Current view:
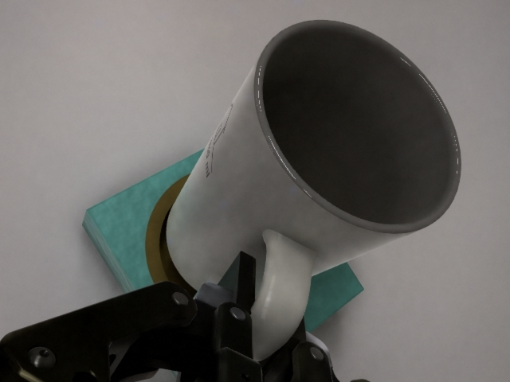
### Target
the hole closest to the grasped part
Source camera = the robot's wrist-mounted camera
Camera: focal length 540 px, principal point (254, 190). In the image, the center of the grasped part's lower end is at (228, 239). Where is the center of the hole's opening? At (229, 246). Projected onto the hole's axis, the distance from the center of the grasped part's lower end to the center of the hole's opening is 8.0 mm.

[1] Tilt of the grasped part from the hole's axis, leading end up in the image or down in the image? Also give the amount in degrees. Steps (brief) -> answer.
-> Leading end at (228, 239)
50 mm back along its center line: (269, 203)
If it were straight, that would be at (263, 216)
The difference has a component of 14.2 px up in the image
At about 2.1 px/mm, that's 14.2 / 2.1 = 6.8 mm
Its back end leans asin(6.8 / 50) = 8° that way, so its leading end points down in the image
Final answer: down, 8 deg
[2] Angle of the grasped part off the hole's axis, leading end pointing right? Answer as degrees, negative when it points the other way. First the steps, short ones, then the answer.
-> Leading end at (228, 239)
50 mm back along its center line: (269, 203)
If it were straight, that would be at (263, 216)
The difference has a component of 6.6 px right
At about 2.04 px/mm, that's 6.6 / 2.04 = 3.2 mm
Its back end leans asin(3.2 / 50) = 4° that way, so its leading end points left
Final answer: -4
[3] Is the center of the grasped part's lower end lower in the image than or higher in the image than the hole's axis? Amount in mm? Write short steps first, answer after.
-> Leading end at (228, 239), hole at (229, 246)
Gap along the axis ≈ 8.0 mm
Pushed straight in, it lands at (224, 242)
Its miss has a component of 3.8 px up in the image
Scale that way ≈ 1.78 px/mm
Offset = 3.8 / 1.78 = 2.1 mm
Final answer: higher, 2.1 mm
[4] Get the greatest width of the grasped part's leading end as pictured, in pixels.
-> 130 px
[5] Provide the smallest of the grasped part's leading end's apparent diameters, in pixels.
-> 114 px
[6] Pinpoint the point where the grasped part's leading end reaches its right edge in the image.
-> (286, 245)
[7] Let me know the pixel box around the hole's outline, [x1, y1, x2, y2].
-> [159, 179, 292, 317]
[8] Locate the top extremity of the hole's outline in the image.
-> (230, 179)
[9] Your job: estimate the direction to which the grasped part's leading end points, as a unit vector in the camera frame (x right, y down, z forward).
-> [-0.41, 0.40, 0.82]
